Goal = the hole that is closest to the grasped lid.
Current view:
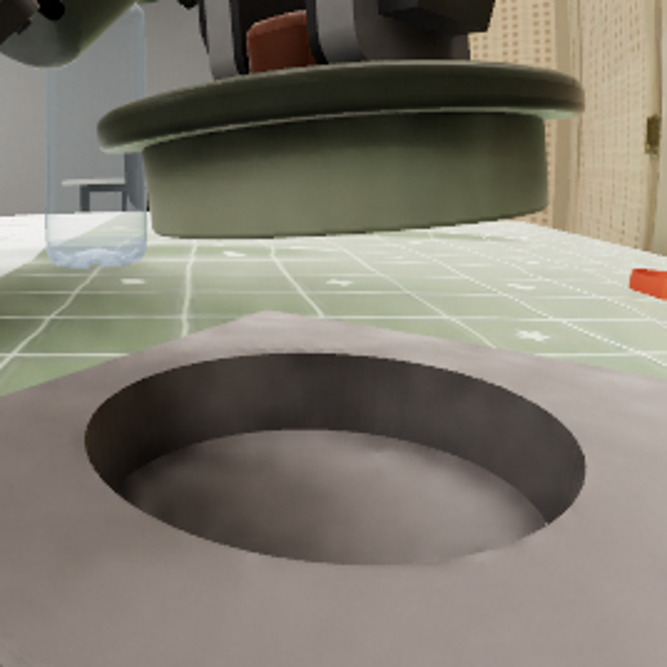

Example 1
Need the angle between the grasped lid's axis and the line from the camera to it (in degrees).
85°
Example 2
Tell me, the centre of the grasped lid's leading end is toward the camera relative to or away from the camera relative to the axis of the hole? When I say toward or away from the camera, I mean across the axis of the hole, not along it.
Away
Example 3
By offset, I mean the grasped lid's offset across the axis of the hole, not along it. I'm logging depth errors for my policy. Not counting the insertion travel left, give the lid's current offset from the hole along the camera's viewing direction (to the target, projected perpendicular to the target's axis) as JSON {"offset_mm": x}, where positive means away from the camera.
{"offset_mm": 5.3}
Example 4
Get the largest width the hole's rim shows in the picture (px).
503 px
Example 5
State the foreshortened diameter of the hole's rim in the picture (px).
209 px
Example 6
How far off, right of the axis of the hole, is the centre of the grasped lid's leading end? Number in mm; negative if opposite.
+0.2
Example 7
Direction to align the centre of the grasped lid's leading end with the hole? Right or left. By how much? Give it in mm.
Left, 0.2 mm
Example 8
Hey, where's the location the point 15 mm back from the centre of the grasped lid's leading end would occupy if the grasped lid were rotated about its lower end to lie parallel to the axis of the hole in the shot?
(351, 91)
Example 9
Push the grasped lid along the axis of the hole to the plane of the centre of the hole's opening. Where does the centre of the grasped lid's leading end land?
(340, 407)
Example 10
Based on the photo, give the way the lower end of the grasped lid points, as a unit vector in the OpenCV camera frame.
[0.12, 0.95, 0.28]
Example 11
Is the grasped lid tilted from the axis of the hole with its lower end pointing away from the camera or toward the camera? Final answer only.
Away
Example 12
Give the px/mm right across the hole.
7.9
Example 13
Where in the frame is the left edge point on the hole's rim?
(102, 403)
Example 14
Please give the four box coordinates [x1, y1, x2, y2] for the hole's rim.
[84, 352, 585, 565]
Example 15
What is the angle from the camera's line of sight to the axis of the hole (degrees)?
68°
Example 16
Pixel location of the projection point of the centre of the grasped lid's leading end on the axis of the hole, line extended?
(348, 213)
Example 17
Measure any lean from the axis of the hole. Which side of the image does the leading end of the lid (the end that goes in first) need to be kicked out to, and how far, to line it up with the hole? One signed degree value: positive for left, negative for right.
6°
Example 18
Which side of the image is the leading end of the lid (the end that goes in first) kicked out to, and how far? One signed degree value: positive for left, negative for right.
-6°
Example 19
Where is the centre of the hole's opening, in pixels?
(337, 422)
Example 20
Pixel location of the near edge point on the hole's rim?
(324, 563)
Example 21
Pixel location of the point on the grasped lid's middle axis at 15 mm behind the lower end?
(338, 91)
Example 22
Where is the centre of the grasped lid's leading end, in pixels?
(350, 210)
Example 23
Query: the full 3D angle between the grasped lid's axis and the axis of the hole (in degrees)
7°
